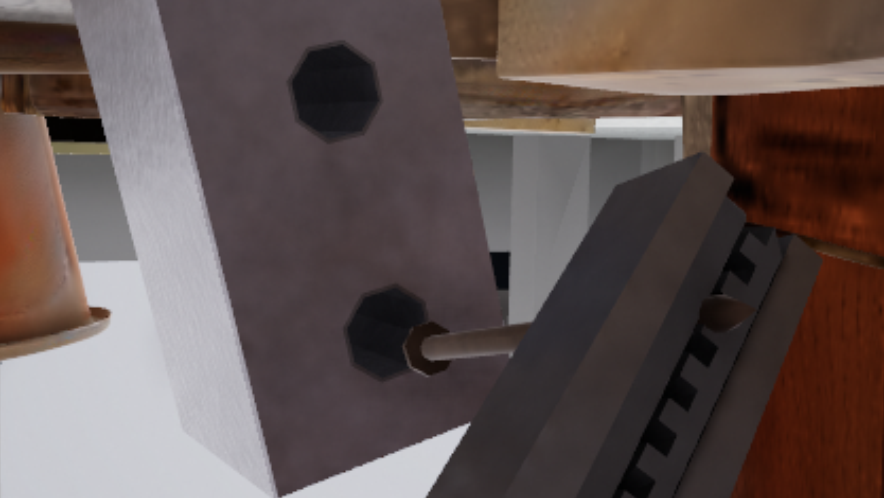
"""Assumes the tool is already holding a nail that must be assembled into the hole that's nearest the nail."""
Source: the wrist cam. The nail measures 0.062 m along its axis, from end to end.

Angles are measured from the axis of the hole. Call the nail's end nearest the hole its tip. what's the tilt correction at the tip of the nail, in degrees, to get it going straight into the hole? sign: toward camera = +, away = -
+8°
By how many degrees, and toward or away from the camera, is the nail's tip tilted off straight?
8 degrees, away from the camera.
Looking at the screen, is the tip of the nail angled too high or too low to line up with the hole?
Too low
